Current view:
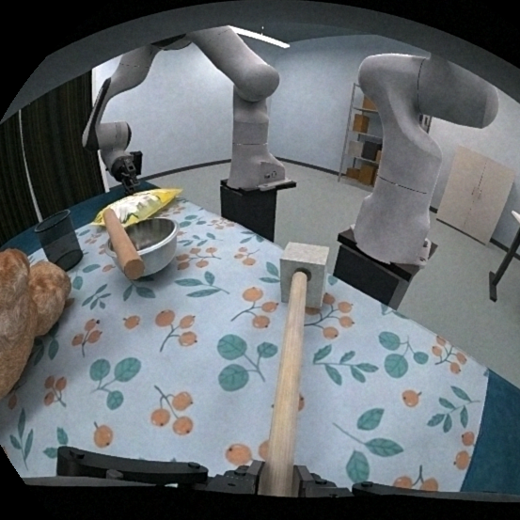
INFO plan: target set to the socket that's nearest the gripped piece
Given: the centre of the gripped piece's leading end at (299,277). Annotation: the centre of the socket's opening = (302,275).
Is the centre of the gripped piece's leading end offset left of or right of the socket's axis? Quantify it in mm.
Left, 2.0 mm
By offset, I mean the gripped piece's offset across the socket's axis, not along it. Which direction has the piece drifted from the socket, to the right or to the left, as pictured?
It has drifted to the left.
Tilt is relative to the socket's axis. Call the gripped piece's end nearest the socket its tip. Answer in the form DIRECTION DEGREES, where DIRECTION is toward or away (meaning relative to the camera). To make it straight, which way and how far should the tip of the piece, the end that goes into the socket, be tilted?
toward 6
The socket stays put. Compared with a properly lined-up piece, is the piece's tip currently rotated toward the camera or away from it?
The tip is rotated 6° away from the camera.
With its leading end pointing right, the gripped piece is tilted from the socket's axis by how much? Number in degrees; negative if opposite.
-8
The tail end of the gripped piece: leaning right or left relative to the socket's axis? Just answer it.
Right
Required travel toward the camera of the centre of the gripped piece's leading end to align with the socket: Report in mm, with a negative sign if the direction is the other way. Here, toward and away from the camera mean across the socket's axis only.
0.8
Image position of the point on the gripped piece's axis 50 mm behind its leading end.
(296,304)
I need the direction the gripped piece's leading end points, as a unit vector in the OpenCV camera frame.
[0.07, -0.56, 0.82]
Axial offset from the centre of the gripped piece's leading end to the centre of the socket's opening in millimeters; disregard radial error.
5.6 mm
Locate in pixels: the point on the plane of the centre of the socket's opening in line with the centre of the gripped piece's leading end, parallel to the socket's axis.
(300,275)
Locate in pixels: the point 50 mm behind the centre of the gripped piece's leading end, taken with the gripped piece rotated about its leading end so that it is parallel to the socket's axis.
(288,306)
